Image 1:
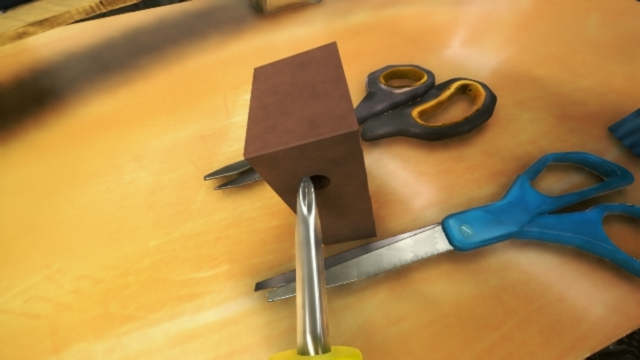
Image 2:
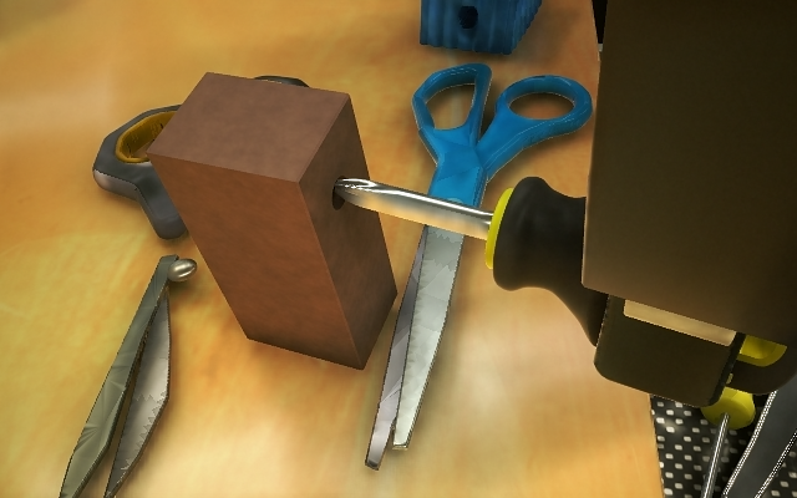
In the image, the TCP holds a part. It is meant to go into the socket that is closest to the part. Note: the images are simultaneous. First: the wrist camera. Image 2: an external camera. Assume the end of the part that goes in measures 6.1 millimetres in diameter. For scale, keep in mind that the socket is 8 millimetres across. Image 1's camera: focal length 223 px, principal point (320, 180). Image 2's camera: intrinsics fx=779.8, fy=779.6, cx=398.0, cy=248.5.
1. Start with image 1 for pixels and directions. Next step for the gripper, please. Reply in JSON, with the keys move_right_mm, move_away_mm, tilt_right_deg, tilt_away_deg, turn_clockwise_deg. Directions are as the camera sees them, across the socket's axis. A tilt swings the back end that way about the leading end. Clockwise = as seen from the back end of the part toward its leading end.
{"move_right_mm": 2.9, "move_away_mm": 3.9, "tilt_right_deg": 1, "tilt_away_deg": -3, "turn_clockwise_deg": 0}
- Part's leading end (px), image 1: (305, 179)
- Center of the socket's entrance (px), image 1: (316, 183)
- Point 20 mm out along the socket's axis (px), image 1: (323, 255)
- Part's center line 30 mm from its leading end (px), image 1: (311, 310)
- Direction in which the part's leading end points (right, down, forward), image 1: [-0.07, -0.87, 0.49]
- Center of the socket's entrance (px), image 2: (339, 192)
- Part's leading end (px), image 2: (336, 185)
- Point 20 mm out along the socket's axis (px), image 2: (423, 209)
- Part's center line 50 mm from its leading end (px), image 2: (561, 246)
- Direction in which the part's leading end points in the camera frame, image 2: [-0.92, -0.26, 0.30]
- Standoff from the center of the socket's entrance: 0.9 mm
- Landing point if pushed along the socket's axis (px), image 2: (332, 185)
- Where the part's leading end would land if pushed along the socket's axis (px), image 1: (305, 176)
